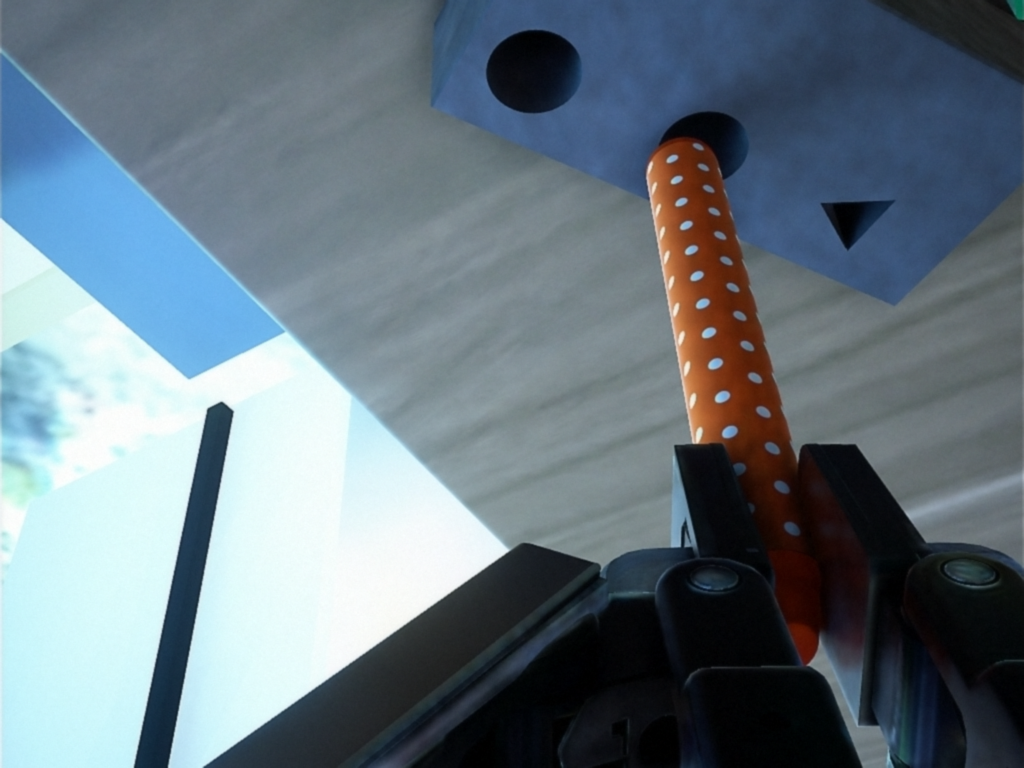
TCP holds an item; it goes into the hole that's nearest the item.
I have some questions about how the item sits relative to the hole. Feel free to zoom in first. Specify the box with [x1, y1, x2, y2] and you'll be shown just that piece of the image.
[490, 80, 840, 430]
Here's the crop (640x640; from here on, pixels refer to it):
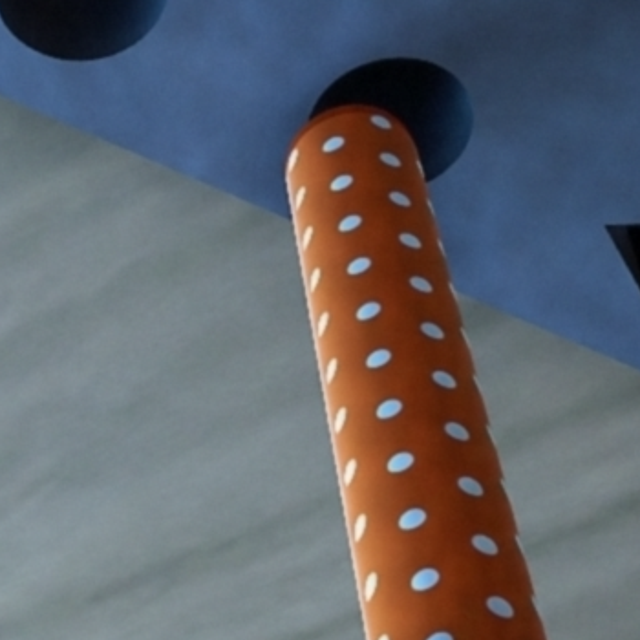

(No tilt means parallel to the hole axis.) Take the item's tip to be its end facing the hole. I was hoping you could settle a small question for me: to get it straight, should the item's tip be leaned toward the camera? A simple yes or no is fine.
Yes

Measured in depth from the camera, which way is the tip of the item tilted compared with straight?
Away from the camera

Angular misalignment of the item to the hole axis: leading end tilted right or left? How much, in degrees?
Left, 1°

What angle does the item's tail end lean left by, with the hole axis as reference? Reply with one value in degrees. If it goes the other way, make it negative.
-1

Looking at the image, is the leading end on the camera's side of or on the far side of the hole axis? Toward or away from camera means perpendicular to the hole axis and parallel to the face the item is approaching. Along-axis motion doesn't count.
Camera's side

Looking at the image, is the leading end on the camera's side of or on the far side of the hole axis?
Camera's side

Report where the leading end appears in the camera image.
[349, 159]

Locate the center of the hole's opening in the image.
[390, 127]

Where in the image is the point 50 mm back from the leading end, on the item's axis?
[411, 443]

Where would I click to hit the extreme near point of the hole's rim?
[377, 60]

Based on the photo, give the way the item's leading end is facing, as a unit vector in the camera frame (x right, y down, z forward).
[-0.01, -0.65, 0.76]

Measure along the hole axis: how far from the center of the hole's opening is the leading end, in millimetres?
6.4 mm

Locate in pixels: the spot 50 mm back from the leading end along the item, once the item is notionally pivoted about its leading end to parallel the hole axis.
[411, 489]

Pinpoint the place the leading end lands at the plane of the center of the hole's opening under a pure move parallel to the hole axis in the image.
[343, 124]

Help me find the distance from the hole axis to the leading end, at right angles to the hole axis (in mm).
5.2 mm
